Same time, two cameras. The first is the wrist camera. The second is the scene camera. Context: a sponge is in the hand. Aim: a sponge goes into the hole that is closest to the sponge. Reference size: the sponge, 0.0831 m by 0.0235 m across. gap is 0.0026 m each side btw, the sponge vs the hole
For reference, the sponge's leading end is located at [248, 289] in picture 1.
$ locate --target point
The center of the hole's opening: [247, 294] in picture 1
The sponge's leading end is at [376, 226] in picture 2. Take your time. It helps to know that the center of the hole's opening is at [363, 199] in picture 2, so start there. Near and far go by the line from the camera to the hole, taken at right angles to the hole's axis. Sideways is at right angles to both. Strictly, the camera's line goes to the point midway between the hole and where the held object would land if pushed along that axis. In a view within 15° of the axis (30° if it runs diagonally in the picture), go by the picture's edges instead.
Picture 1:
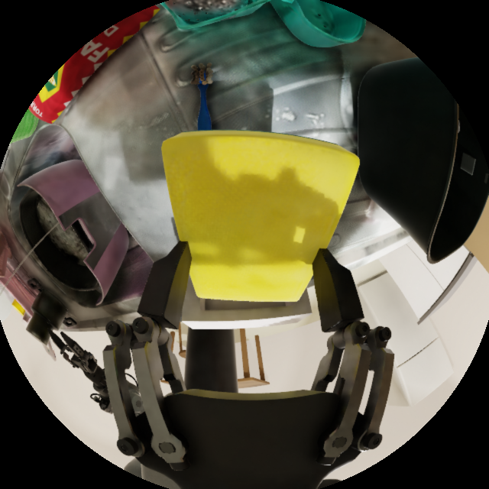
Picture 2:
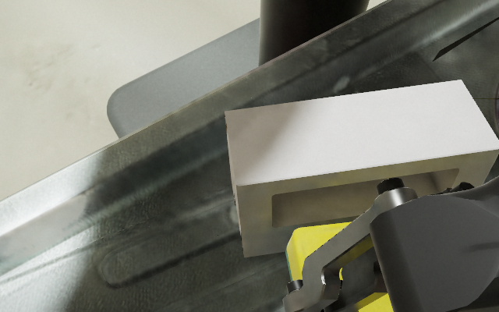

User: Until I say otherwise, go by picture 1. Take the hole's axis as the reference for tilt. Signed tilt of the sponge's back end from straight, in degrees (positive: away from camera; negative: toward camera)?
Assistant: +10°
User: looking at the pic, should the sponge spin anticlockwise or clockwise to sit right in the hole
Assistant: anticlockwise
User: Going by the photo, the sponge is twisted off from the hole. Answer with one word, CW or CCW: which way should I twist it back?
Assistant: CCW
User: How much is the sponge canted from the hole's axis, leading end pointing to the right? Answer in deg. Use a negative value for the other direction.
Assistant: 3
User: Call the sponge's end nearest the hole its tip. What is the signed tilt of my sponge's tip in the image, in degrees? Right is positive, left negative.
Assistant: 3°
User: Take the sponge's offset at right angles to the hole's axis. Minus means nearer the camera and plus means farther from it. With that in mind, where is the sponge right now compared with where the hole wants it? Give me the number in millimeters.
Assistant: -2 mm
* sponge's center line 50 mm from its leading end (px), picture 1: [253, 246]
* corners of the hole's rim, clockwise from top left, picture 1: [200, 281], [290, 277], [295, 304], [199, 310]
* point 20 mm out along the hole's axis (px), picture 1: [249, 286]
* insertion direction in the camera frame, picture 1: [-0.06, 0.58, 0.81]
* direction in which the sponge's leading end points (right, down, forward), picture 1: [-0.04, 0.72, 0.69]
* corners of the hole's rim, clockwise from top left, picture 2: [271, 194], [460, 167], [444, 202], [272, 228]
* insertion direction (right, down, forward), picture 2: [-0.14, -0.76, 0.63]
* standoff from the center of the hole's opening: 17 mm
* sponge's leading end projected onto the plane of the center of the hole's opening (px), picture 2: [365, 196]
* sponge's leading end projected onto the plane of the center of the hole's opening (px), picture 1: [246, 296]
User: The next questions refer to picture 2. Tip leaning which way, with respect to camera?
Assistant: Toward the camera.
